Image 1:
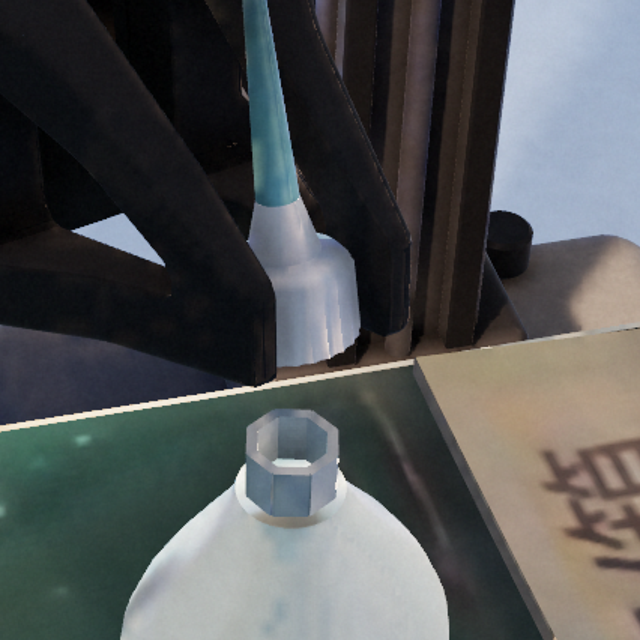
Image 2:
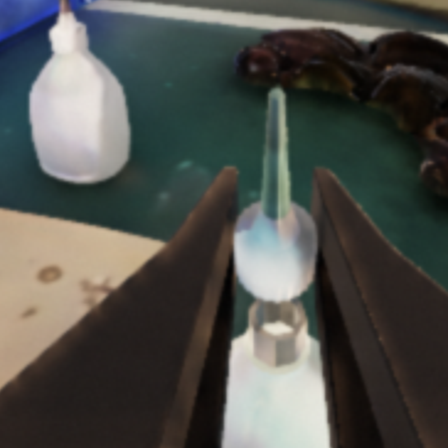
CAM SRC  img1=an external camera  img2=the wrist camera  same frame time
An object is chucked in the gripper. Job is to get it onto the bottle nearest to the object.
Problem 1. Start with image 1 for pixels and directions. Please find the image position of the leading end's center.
(293, 336)

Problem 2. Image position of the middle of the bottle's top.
(292, 441)

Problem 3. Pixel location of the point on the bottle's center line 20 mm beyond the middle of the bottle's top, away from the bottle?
(297, 322)

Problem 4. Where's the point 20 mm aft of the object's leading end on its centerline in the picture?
(276, 185)

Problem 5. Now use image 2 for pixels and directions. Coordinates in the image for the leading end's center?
(275, 261)

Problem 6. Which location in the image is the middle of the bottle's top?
(277, 315)

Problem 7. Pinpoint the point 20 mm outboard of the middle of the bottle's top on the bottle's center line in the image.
(278, 241)

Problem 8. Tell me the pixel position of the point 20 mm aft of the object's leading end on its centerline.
(275, 201)

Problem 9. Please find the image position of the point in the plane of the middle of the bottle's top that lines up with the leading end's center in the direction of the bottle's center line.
(274, 321)

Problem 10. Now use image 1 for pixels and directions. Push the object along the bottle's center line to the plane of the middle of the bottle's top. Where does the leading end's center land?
(290, 431)

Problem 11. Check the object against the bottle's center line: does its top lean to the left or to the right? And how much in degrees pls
8 degrees left

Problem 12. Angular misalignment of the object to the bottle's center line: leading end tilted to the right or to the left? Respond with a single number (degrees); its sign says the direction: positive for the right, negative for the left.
8

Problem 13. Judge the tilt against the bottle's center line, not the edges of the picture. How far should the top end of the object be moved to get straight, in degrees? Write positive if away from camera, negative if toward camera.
-14°

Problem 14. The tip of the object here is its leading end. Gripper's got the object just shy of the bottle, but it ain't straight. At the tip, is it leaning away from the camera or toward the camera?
Toward

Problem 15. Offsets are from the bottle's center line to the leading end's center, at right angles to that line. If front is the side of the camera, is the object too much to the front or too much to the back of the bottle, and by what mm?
Too much to the back, 1.7 mm.

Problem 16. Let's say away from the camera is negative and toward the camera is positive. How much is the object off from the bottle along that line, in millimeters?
-1.7 mm

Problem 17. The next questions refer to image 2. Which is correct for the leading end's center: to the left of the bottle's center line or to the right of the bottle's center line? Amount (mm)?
0.6 mm left
